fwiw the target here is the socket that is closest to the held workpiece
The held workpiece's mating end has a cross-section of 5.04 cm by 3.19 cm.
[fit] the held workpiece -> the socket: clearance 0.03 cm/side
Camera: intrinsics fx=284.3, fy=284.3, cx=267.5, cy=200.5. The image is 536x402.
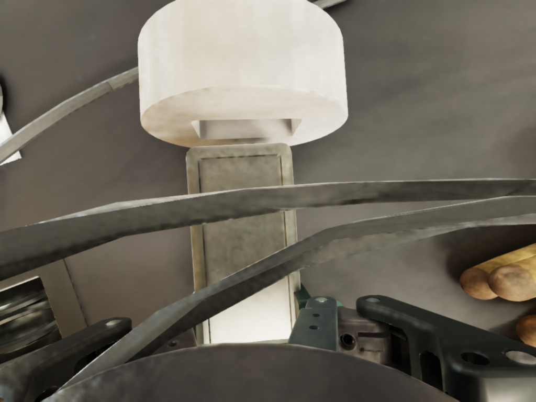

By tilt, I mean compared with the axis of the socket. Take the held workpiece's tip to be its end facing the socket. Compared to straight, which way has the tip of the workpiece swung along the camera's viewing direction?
Toward the camera
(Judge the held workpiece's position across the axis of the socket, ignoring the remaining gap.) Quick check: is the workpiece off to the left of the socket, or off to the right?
It's off to the left.
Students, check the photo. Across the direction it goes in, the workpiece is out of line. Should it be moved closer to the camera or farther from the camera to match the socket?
Closer
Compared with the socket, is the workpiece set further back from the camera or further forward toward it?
Further back
